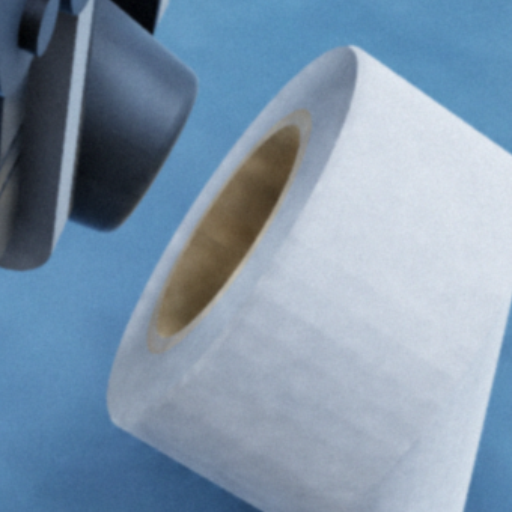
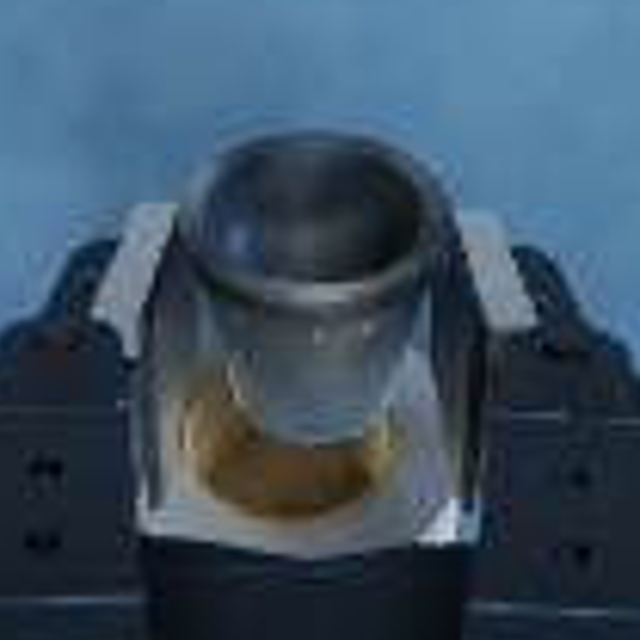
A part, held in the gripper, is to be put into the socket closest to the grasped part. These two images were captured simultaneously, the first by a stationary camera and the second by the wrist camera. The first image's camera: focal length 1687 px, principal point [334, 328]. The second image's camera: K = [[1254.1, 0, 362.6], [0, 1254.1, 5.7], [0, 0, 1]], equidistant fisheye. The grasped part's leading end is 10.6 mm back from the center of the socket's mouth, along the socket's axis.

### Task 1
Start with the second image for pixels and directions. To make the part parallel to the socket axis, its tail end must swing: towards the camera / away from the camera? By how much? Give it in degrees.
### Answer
Towards, 4 degrees
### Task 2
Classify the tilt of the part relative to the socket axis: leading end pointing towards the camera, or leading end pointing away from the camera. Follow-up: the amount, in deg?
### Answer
Towards, 4 degrees
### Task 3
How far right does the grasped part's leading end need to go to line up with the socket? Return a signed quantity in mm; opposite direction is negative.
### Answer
-4
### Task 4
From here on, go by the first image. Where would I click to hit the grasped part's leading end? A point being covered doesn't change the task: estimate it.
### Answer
[156, 157]
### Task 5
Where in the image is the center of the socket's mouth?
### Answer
[226, 230]
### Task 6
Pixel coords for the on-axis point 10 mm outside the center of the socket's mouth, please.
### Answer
[152, 182]
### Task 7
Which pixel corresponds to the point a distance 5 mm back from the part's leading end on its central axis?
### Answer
[117, 134]
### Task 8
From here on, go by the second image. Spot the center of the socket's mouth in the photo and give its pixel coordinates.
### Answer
[286, 436]
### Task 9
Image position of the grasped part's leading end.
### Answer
[313, 389]
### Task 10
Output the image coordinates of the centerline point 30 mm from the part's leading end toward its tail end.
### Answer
[316, 215]
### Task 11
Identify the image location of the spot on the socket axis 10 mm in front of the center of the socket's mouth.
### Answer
[286, 391]
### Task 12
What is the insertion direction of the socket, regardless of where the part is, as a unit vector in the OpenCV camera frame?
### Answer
[-0.04, 0.83, 0.55]
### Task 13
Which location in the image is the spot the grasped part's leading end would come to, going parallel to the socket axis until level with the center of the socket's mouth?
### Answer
[312, 437]
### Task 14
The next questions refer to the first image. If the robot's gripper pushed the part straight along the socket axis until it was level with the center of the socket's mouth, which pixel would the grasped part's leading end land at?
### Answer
[235, 208]
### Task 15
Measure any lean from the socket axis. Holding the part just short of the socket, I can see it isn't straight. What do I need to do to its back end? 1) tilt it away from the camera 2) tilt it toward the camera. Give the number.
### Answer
2
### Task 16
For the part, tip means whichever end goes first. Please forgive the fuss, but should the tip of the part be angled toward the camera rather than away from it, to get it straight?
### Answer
No
